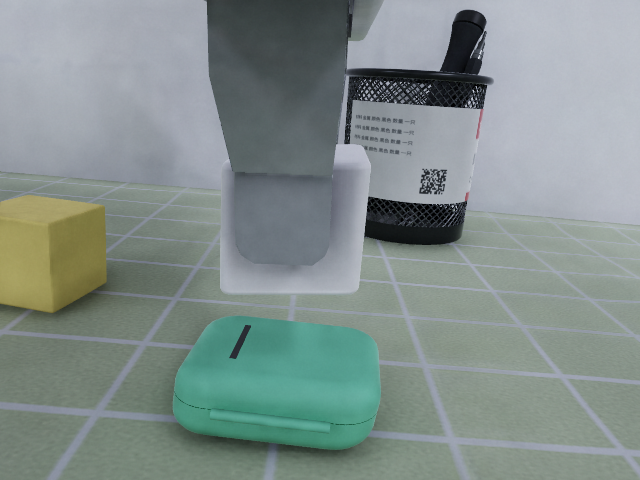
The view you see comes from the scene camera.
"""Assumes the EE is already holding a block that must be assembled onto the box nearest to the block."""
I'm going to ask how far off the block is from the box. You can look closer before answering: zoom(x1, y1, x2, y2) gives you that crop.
zoom(110, 120, 470, 480)
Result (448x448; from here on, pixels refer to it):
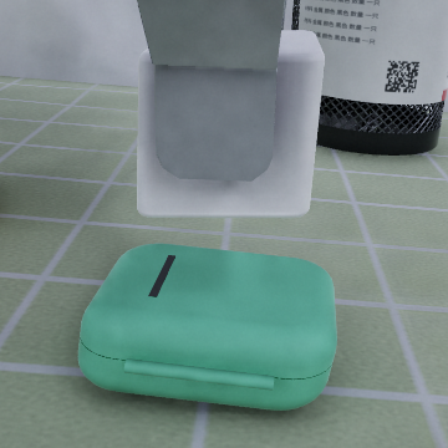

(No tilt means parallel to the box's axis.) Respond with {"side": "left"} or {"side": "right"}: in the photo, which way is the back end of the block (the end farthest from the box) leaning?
{"side": "left"}

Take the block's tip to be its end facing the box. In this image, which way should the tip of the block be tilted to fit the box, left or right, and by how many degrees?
Left, 6 degrees

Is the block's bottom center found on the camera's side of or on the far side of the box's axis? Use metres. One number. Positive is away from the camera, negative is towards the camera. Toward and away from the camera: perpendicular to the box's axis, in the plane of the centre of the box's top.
0.000
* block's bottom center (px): (227, 189)
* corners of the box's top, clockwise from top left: (134, 236), (325, 256), (330, 337), (88, 310)
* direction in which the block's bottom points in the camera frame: [0.01, 0.96, 0.29]
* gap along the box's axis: 0.021 m
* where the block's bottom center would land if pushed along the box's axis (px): (220, 281)
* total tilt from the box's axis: 6 degrees
